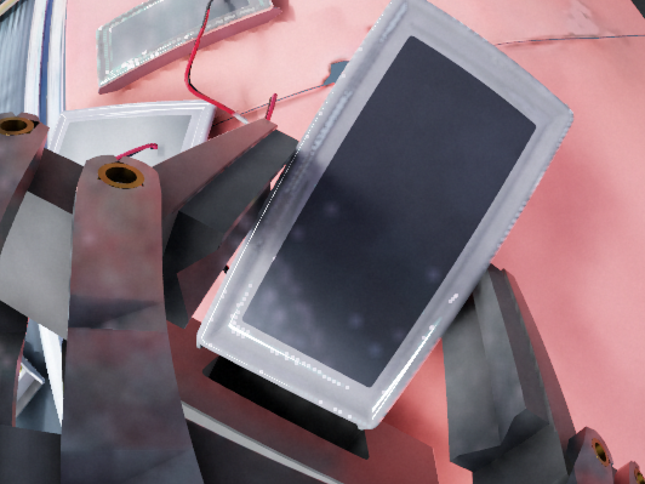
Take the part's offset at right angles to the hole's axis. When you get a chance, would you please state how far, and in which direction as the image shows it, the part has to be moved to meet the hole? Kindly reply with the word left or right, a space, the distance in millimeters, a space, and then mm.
right 5.1 mm

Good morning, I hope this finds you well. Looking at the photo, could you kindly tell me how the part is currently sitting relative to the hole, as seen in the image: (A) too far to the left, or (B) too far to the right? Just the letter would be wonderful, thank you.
A

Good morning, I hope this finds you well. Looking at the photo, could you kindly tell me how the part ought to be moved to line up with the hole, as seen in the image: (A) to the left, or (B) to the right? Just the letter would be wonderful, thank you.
B

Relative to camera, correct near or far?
Far

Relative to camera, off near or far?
Near

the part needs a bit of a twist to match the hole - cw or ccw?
cw

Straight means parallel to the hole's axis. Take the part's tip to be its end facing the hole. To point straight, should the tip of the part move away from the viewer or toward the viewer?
away
